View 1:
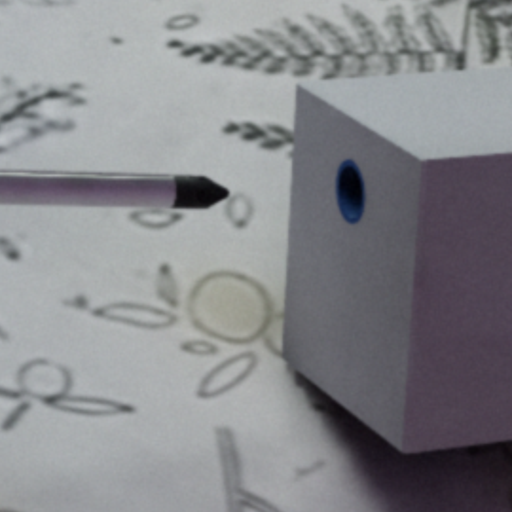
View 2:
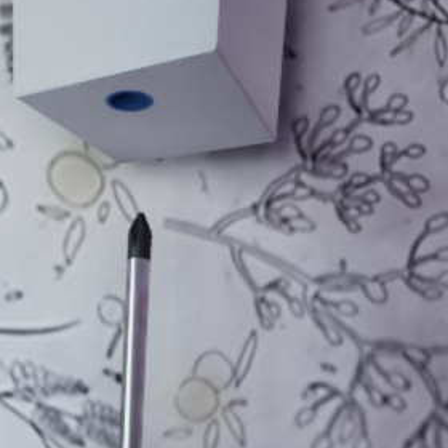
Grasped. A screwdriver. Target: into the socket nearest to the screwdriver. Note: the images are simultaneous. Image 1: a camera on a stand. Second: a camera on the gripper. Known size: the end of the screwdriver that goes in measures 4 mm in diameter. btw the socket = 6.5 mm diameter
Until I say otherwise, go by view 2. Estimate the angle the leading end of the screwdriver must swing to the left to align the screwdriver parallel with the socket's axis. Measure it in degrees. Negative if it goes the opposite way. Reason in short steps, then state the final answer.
Leading end at (141, 213)
30 mm back along its center line: (132, 395)
If it were straight, that would be at (134, 395)
The difference has a component of 2.7 px to the left
At about 5.83 px/mm, that's 2.7 / 5.83 = 0.5 mm
Its tail end leans asin(0.5 / 30) = 1° that way, so its leading end points to the right
Answer: 1
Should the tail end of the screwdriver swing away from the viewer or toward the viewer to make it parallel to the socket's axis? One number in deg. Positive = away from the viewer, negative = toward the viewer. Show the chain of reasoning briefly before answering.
If it were straight, the screwdriver would be seen about 77° from end-on
It's seen about 70° from end-on
Its tail end leans 77 - 70 = 7° toward the viewer, so its leading end points away from the viewer
Answer: 7
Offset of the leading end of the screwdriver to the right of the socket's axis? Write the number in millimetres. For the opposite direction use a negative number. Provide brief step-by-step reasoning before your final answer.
Leading end at (141, 213), socket at (129, 101)
Gap along the axis ≈ 18.5 mm
Pushed straight in, it lands at (145, 89)
Its miss has a component of 15.5 px to the right
Scale that way ≈ 6.16 px/mm
Offset = 15.5 / 6.16 = 2.5 mm
Answer: 2.5
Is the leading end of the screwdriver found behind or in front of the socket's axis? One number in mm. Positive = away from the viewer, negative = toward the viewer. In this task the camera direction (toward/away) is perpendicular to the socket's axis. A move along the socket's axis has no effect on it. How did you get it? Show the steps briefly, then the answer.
View 2: leading end at (141, 213), socket at (129, 101)
View 1: leading end at (227, 193), socket at (350, 191)
Let g be the gap along the axis, d the offset away from view 2's camera, and s the offset to the right in view 2
s ≈ 2.5 mm
In view 2 it looks 15.5 mm out along the axis: 0.93 g + 0.37 d = 15.5
In view 1 it looks -1.1 mm across the axis (down is positive): 0.69 d + 0.72 s = -1.1
Solving: g = 18.3 mm, d = -4.2 mm
Answer: -4.2
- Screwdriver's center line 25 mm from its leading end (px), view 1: (33, 188)
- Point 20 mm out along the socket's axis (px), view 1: (200, 204)
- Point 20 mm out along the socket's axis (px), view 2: (125, 228)
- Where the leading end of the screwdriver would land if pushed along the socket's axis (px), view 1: (366, 181)
